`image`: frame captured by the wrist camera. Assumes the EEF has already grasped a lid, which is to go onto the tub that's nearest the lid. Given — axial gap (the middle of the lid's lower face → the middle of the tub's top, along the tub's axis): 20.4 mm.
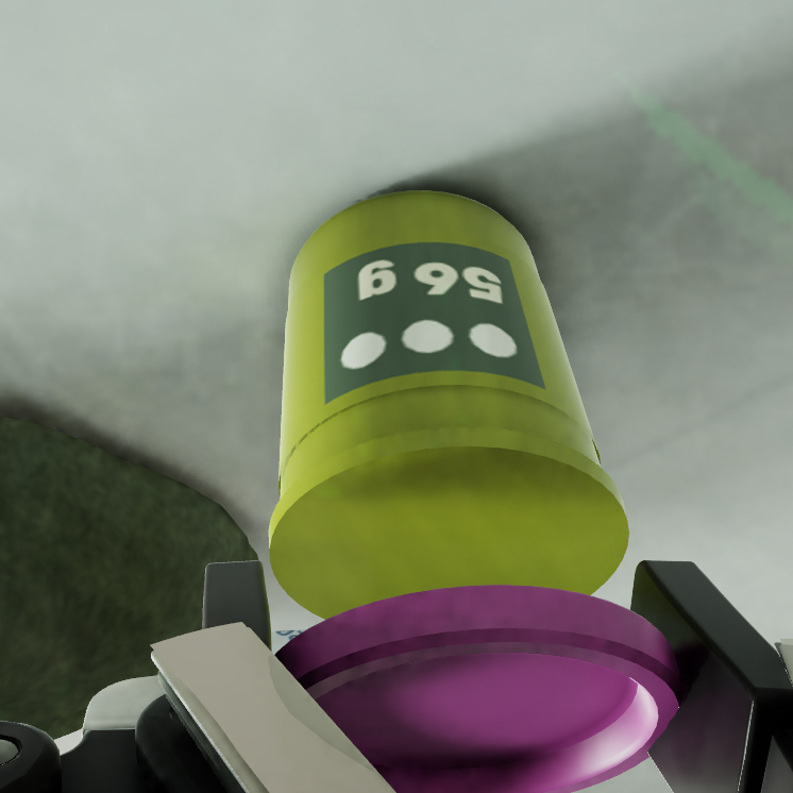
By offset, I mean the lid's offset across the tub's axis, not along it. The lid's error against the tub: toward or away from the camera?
Toward

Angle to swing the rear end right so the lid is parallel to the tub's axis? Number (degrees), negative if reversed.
-1

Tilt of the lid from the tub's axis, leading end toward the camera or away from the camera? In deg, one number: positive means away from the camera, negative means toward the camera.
-1
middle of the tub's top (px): (447, 553)
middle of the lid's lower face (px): (462, 687)
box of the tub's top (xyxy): [269, 446, 629, 639]
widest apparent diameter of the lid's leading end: 422 px
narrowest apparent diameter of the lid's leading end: 182 px
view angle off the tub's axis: 58°
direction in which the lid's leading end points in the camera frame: [-0.03, -0.82, 0.56]
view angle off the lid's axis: 65°
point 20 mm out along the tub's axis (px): (459, 692)
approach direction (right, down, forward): [0.00, -0.81, 0.58]
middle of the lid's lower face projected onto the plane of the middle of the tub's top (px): (449, 544)
